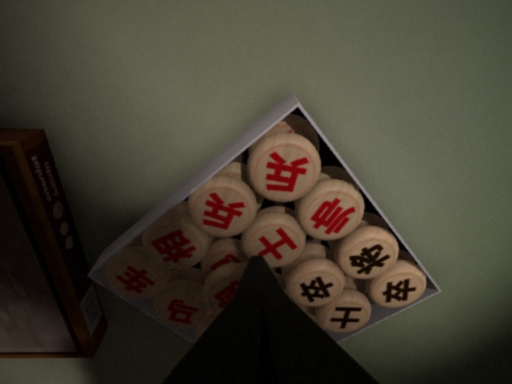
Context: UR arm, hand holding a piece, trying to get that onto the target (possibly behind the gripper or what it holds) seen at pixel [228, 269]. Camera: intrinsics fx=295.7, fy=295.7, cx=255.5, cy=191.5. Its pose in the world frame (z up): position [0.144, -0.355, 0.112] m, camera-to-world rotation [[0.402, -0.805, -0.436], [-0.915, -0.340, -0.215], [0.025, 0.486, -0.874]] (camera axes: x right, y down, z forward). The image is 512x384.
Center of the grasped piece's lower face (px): (236, 285)
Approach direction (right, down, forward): [-0.02, -0.49, 0.87]
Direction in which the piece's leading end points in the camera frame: [-0.01, -0.38, 0.93]
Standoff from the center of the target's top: 9.2 mm
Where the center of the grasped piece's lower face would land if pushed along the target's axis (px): (236, 270)
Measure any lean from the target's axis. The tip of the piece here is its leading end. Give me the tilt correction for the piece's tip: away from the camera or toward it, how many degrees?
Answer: Toward the camera, 7°
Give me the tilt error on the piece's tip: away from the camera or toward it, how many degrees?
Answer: Away from the camera, 7°
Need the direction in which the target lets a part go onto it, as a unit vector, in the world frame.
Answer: [0.00, 0.00, -1.00]
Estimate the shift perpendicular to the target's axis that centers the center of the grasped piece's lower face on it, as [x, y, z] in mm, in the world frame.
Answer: [-1.0, 3.5, 0.0]
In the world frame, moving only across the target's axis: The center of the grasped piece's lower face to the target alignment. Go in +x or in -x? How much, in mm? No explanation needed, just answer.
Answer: -x, 1.0 mm
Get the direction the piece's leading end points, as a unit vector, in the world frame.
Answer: [-0.10, -0.06, -0.99]
